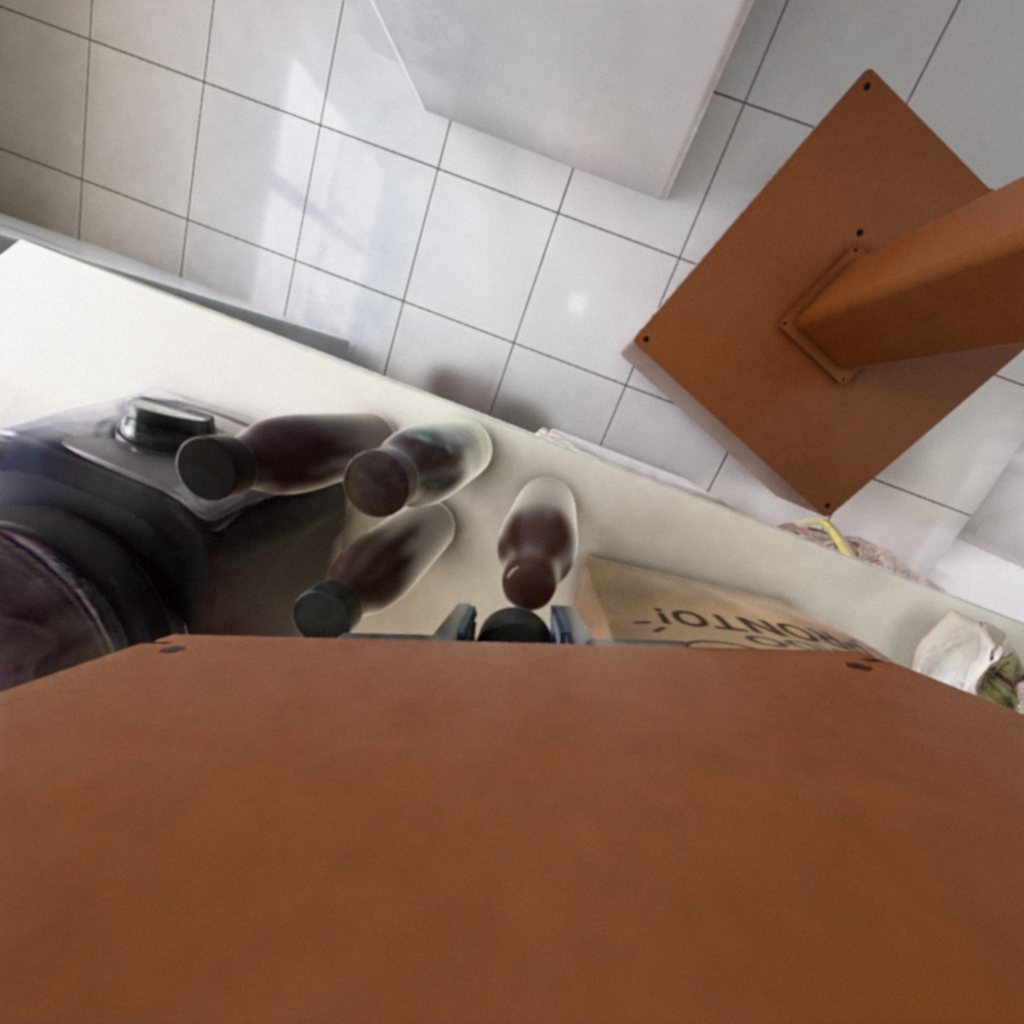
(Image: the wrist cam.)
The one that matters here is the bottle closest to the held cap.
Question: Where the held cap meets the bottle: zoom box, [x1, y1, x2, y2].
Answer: [420, 530, 580, 690]
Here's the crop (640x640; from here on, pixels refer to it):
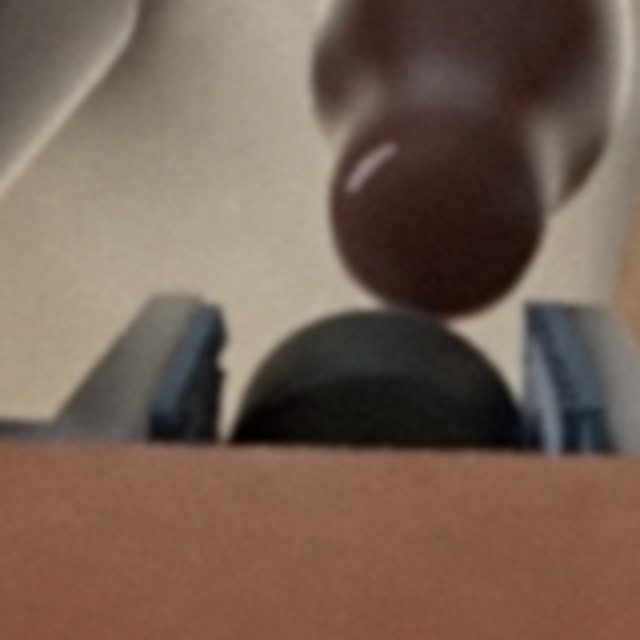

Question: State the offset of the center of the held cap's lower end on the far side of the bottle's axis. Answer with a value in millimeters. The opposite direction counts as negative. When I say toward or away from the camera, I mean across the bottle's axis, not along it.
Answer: 15

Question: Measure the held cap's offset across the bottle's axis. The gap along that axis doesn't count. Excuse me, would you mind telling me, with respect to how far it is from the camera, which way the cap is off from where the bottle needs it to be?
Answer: Too far from the camera

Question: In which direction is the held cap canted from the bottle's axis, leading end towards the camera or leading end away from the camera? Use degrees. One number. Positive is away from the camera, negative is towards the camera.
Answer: 1

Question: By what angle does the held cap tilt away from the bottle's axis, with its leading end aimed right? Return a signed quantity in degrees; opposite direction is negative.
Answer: -1

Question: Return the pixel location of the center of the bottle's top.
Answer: (431, 236)

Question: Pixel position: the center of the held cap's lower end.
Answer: (381, 440)

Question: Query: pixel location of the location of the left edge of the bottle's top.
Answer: (342, 216)

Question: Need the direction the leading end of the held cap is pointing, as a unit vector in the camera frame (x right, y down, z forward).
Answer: [0.11, -0.23, 0.97]

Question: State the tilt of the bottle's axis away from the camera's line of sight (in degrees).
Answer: 25 degrees

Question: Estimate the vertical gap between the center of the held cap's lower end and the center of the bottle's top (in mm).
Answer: 21 mm

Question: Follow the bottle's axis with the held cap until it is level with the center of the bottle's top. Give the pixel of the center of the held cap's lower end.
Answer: (401, 344)

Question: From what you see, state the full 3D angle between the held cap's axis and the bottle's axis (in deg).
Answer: 1 degree
